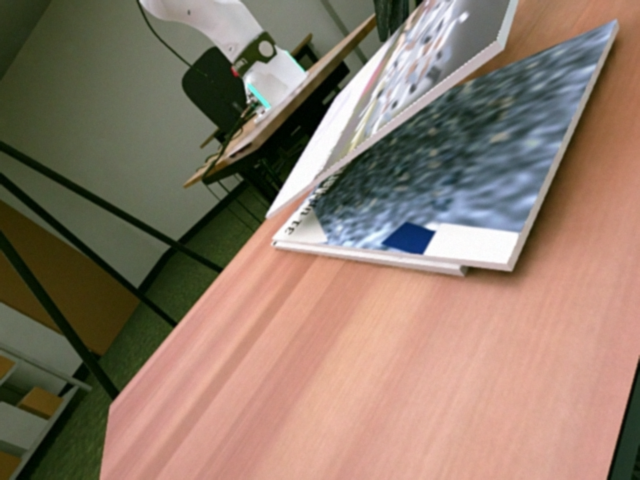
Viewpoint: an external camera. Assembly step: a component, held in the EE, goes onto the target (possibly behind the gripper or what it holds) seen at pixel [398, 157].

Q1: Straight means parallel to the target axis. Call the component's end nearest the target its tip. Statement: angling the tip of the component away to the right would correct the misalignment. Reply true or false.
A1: false
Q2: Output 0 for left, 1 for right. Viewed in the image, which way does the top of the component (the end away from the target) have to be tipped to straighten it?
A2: 1
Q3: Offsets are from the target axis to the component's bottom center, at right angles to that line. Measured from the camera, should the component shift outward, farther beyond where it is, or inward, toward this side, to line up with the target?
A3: Inward
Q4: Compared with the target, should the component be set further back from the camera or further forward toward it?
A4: Further forward
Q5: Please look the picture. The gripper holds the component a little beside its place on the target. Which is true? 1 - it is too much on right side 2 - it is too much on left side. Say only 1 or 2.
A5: 1
